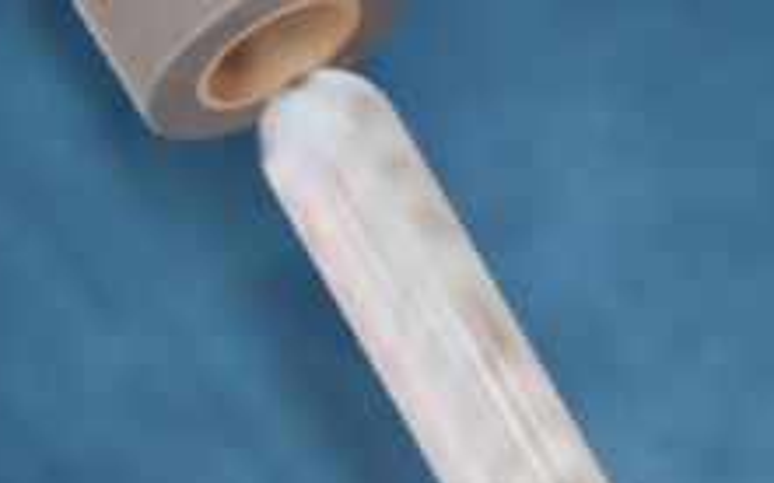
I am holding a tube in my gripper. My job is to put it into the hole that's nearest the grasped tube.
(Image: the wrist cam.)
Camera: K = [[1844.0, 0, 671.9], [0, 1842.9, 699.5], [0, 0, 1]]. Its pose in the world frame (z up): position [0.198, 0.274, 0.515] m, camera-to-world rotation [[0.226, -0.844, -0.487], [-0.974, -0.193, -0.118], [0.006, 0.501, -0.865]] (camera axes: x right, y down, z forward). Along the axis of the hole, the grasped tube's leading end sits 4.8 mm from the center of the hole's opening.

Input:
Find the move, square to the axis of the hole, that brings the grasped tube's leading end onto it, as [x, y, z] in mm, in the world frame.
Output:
[-1.3, -0.3, -2.4]

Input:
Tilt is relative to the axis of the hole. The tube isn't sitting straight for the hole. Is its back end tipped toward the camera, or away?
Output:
Toward

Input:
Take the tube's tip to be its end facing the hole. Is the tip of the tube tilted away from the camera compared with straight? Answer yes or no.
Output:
yes

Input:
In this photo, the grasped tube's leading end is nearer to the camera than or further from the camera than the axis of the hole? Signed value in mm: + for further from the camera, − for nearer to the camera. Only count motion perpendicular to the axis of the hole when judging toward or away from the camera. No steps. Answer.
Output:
-2.8

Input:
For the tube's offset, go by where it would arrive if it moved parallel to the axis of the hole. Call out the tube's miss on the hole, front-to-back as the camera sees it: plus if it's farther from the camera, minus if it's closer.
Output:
-2.8 mm

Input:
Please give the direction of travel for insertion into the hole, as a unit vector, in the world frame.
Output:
[0.61, 0.67, -0.42]

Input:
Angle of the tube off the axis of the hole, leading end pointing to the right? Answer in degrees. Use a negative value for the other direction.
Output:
1

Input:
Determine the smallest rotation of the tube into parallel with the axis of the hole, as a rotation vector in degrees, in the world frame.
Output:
[3, -3, 0]

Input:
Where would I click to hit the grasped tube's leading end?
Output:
[297, 84]

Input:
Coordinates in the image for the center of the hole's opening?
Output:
[279, 53]

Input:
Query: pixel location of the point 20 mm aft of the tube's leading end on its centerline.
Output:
[389, 246]

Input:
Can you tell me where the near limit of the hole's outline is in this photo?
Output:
[261, 24]

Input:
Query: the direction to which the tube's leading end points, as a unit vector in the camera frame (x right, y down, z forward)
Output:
[-0.49, -0.87, 0.06]

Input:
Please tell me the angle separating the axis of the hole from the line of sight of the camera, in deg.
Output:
69

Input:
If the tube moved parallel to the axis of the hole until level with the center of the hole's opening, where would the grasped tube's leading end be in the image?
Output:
[273, 44]
